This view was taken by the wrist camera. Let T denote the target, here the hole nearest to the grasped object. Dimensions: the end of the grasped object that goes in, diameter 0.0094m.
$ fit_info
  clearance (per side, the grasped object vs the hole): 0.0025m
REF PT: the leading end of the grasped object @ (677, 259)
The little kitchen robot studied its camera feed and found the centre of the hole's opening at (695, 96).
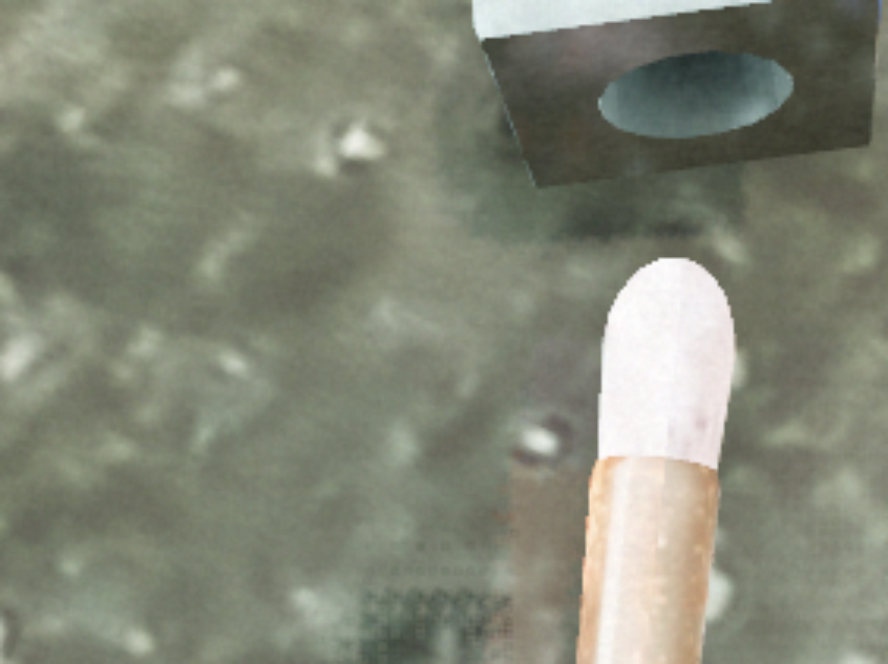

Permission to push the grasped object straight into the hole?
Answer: Not yet. Swing the grasped object's rear end 12 degrees right and 2 degrees towards the camera, pivoting on its leading end. Shift the grasped object 2.8 mm right. Then guide it straight in.
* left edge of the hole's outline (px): (598, 108)
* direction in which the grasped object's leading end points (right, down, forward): [0.09, -0.96, 0.26]
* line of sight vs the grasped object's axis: 72 degrees
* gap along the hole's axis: 13.0 mm
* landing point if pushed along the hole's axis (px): (659, 97)
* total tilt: 12 degrees
